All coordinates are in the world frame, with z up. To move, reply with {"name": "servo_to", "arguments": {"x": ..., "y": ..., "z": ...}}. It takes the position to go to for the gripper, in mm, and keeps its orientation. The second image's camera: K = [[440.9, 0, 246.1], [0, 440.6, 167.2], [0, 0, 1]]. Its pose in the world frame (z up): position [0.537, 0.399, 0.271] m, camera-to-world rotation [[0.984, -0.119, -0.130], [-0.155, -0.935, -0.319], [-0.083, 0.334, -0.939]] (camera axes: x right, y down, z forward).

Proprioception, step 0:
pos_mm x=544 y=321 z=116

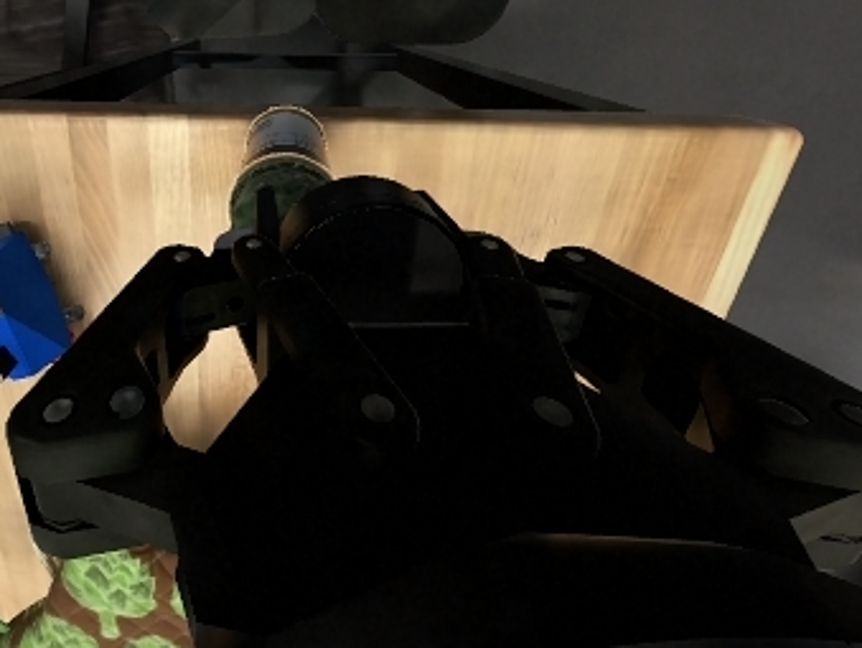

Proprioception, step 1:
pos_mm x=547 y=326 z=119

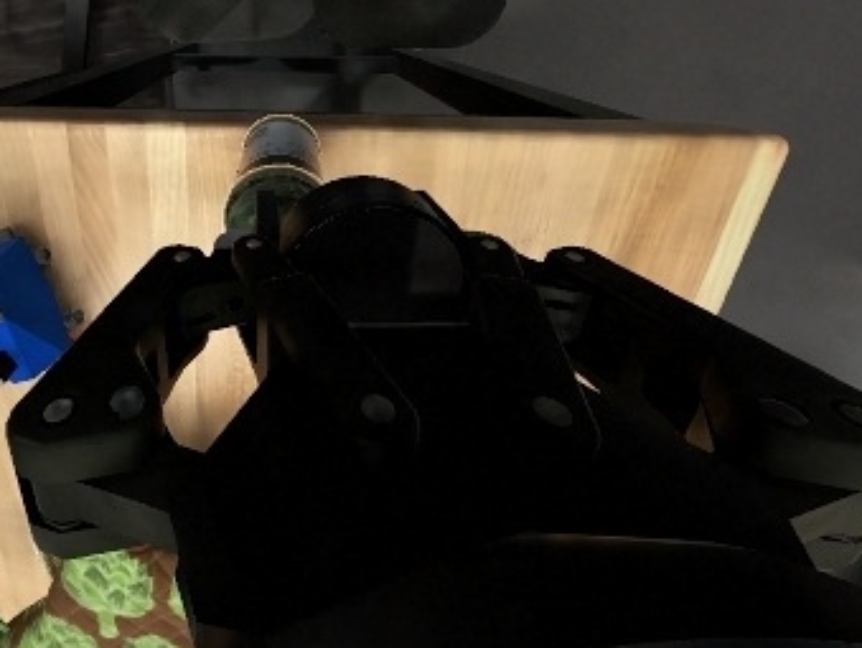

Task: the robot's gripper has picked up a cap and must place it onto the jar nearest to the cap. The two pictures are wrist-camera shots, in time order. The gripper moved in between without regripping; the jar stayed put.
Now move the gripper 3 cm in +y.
{"name": "servo_to", "arguments": {"x": 547, "y": 356, "z": 119}}
